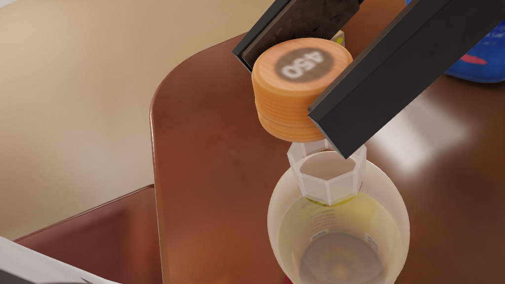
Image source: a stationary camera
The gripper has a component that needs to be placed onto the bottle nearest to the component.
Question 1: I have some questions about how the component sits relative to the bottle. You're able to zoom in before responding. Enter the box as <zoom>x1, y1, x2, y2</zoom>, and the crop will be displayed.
<zoom>200, 20, 390, 210</zoom>
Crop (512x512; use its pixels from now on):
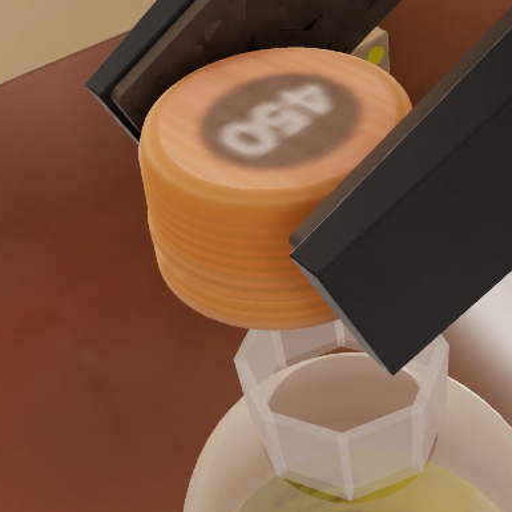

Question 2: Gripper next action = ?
Swing the component's top 5° left and 2° toward the camera, pivoting on its bottom. Shift the component 4.9 mm right and 11.4 mm toward the camera. Then guide it straight on.

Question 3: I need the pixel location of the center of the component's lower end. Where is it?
(279, 238)

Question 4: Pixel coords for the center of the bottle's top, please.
(337, 352)

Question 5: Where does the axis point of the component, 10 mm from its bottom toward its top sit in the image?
(276, 177)

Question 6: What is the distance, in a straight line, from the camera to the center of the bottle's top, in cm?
10.7 cm

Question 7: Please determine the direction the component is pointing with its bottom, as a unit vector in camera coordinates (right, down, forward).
[0.17, 0.65, 0.74]

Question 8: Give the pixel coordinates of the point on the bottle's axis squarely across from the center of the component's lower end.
(331, 300)

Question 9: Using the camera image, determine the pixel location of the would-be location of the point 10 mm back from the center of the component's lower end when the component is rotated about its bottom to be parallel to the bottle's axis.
(269, 180)

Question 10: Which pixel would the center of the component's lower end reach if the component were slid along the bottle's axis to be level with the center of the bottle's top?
(289, 290)
